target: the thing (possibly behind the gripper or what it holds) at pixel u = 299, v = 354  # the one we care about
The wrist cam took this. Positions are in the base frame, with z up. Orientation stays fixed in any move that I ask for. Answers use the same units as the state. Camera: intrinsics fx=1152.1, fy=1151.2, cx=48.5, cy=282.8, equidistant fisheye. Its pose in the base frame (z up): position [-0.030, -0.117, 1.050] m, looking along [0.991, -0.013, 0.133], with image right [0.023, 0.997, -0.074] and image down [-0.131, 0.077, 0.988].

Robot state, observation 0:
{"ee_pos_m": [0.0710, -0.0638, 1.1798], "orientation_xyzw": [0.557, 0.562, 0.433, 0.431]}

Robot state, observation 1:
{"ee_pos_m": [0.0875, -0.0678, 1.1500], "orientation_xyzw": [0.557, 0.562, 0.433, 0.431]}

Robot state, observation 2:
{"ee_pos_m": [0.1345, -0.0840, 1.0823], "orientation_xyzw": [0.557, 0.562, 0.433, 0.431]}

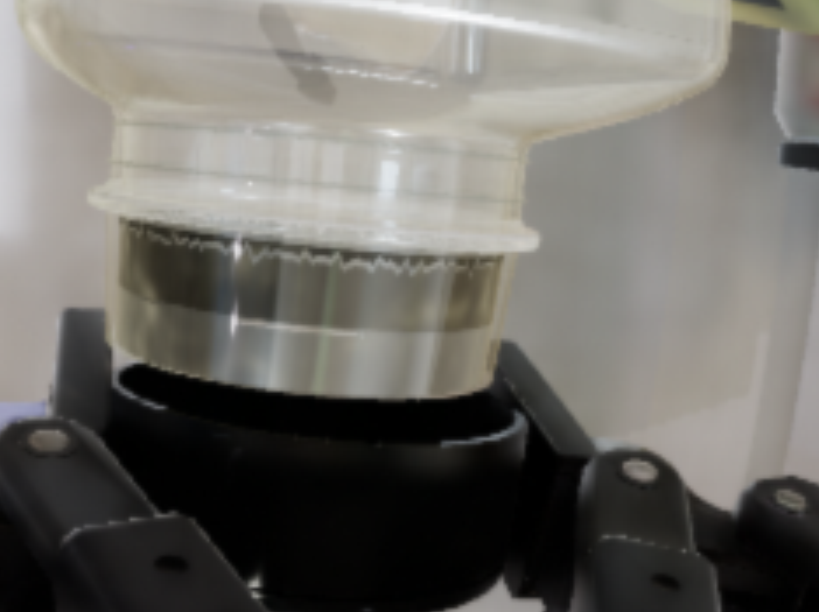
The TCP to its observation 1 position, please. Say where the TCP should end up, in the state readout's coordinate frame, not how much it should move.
[0.0875, -0.0678, 1.1500]
